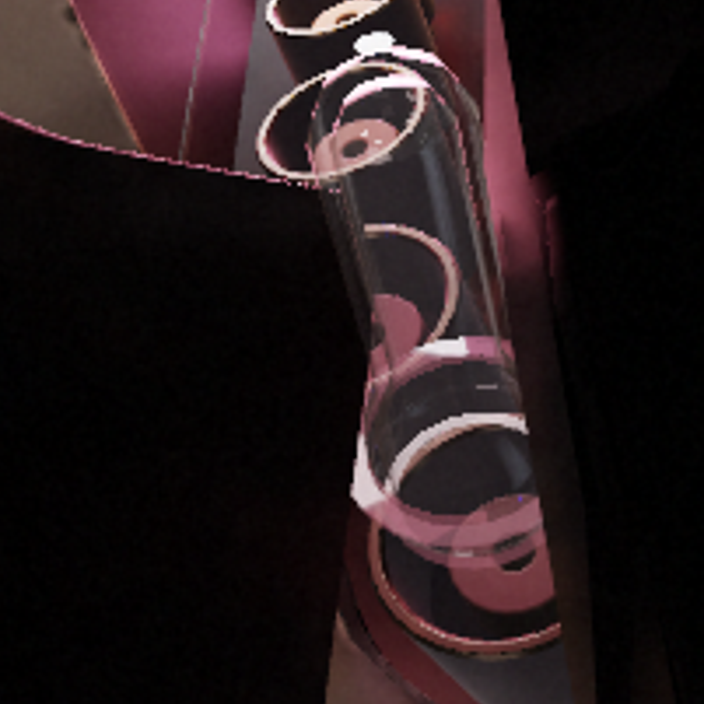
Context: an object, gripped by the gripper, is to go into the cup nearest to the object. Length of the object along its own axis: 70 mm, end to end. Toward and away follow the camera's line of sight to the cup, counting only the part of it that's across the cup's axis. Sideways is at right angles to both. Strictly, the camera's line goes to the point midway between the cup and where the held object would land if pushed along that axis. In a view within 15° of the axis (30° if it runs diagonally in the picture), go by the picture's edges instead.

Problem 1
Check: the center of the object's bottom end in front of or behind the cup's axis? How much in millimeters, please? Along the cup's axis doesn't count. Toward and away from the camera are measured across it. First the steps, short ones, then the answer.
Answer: Lower end at (476, 487), cup at (499, 526)
Gap along the axis ≈ 6.4 mm
Pushed straight in, it lands at (488, 507)
Its miss has a component of 21.9 px away from the viewer
Scale that way ≈ 6.11 px/mm
Offset = 21.9 / 6.11 = 3.6 mm
So: behind, 3.6 mm
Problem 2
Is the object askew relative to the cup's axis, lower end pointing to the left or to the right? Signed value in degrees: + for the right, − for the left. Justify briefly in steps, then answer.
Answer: Lower end at (476, 487)
50 mm back along its center line: (412, 220)
If it were straight, that would be at (344, 242)
The difference has a component of 69.8 px to the right
At about 10.4 px/mm, that's 69.8 / 10.4 = 6.7 mm
Its rear end leans asin(6.7 / 50) = 8° that way, so its lower end points to the left
So: -8
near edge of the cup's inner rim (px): (555, 623)
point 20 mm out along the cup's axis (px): (460, 458)
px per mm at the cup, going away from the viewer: 6.2
